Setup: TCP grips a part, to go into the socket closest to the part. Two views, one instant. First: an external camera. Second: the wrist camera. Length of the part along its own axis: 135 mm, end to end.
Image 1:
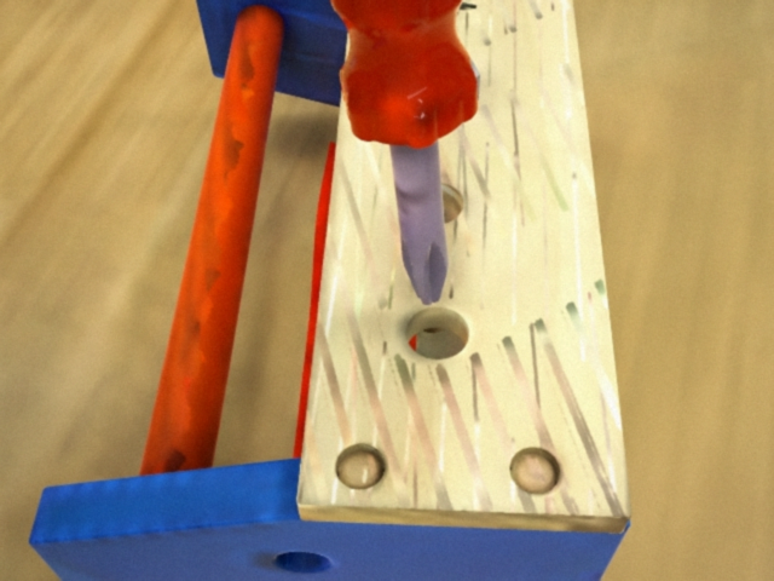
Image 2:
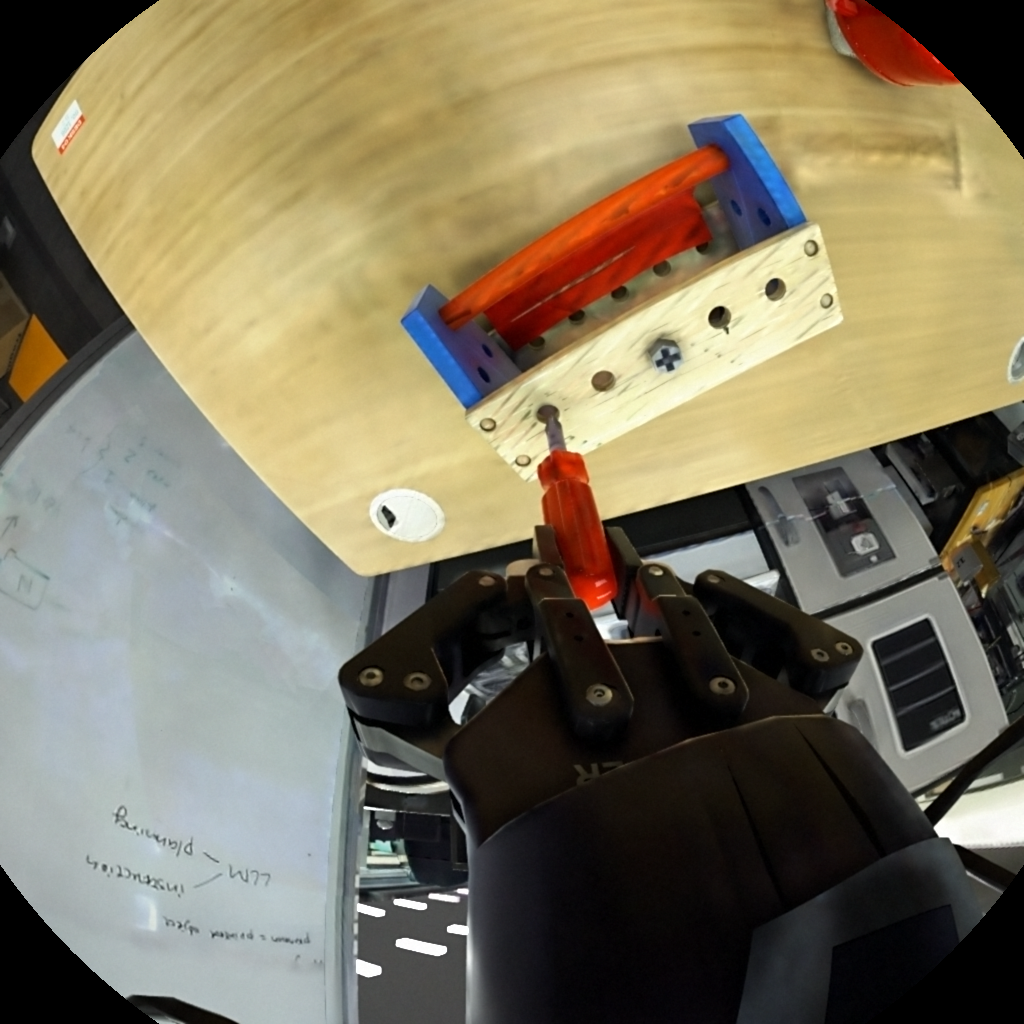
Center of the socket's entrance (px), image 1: [437, 332]
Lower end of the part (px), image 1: [429, 298]
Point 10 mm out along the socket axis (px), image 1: [439, 308]
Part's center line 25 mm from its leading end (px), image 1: [421, 221]
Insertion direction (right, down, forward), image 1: [0.01, 0.58, 0.81]
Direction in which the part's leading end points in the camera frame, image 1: [0.10, 0.65, 0.75]
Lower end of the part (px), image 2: [551, 418]
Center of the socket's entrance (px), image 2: [548, 414]
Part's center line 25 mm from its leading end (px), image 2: [555, 439]
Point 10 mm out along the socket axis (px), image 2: [549, 424]
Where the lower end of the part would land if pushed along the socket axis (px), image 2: [550, 410]
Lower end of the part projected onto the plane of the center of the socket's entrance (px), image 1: [428, 321]

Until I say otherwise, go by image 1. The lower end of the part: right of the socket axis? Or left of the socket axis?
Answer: Left

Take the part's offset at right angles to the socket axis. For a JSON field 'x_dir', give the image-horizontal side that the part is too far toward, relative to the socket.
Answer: left

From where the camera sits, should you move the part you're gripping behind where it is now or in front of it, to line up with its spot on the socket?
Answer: In front

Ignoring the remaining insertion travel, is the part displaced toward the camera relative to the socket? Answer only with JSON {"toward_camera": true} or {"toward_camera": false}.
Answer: {"toward_camera": false}

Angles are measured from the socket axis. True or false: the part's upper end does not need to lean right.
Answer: false

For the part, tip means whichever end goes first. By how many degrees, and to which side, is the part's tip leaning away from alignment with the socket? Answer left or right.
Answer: 5 degrees, right

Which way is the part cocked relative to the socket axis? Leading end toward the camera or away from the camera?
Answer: Toward

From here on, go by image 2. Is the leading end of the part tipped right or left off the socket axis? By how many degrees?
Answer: 2 degrees left

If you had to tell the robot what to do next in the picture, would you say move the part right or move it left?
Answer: I'd say move it left.
